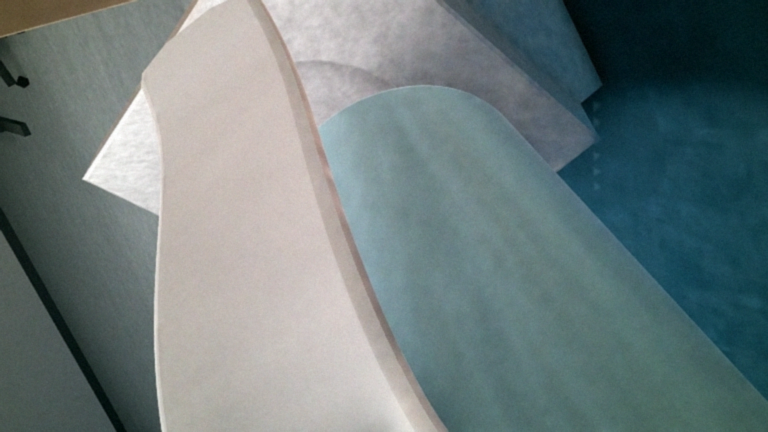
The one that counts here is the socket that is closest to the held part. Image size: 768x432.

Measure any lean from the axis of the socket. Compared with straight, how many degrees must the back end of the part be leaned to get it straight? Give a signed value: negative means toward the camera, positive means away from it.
+1.6°

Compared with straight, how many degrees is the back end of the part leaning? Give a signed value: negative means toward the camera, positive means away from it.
-1.6°

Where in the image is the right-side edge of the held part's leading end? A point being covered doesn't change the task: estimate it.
[516, 176]

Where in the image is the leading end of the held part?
[403, 192]

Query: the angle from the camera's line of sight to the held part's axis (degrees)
41.1

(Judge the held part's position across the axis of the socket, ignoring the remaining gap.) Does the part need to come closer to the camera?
No.

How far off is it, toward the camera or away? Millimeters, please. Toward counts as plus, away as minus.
+11.6 mm

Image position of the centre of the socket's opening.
[320, 163]

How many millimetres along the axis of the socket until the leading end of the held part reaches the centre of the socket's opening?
28.9 mm

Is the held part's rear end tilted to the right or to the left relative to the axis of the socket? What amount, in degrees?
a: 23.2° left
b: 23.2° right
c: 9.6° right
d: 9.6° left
c

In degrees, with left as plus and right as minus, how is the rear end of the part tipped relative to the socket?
-9.6°

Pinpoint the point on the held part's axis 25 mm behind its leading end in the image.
[429, 256]

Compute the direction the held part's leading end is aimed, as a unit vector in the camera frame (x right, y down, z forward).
[-0.22, -0.64, 0.74]

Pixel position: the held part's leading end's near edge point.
[406, 83]

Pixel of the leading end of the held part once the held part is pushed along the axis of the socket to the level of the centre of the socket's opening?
[396, 131]
